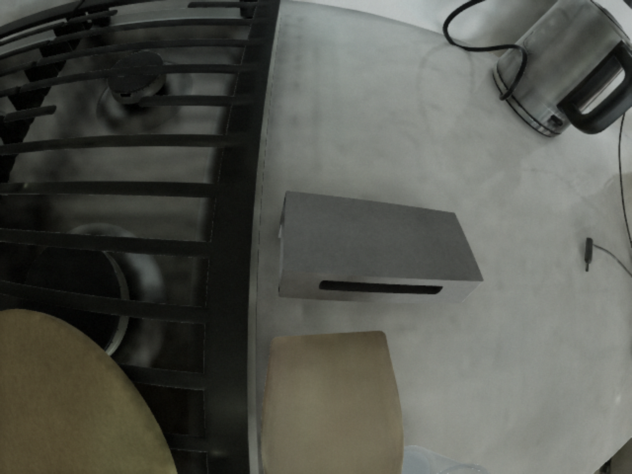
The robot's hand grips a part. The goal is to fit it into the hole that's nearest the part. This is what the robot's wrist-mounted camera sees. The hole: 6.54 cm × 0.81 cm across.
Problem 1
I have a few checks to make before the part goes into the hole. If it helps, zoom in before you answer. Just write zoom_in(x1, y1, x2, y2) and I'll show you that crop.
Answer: zoom_in(160, 84, 550, 474)
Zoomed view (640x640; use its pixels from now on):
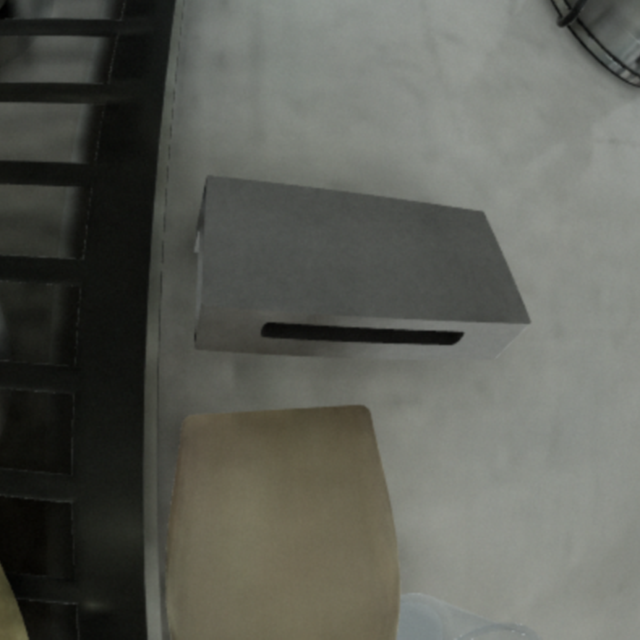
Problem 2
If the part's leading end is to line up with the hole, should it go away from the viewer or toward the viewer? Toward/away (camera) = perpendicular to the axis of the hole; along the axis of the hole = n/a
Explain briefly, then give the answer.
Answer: Leading end at (275, 410), hole at (369, 335)
Gap along the axis ≈ 12.4 mm
Pushed straight in, it lands at (273, 376)
Its miss has a component of 28.3 px away from the viewer
Scale that way ≈ 1.53 px/mm
Offset = 28.3 / 1.53 = 18.5 mm
Answer: Toward
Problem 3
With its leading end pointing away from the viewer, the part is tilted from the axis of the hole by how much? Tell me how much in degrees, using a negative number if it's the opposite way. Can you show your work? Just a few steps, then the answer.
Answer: If it were straight, the part would be seen about 67° from end-on
It's seen about 55° from end-on
Its tail end leans 67 - 55 = 12° toward the viewer, so its leading end points away from the viewer
Answer: 12
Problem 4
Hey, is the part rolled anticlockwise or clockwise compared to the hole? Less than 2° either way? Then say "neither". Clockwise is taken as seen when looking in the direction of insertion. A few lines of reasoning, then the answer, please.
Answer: Across its leading end, its midline runs from (191, 414) to (360, 403)
Matched to the hole, that would run from (190, 401) to (356, 416)
So it's rolled about 15° anticlockwise
Answer: Anticlockwise
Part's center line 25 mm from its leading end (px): (278, 479)
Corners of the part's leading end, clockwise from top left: (190, 411), (360, 401), (360, 406), (191, 416)
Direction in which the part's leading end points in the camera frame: [-0.01, -0.59, 0.80]
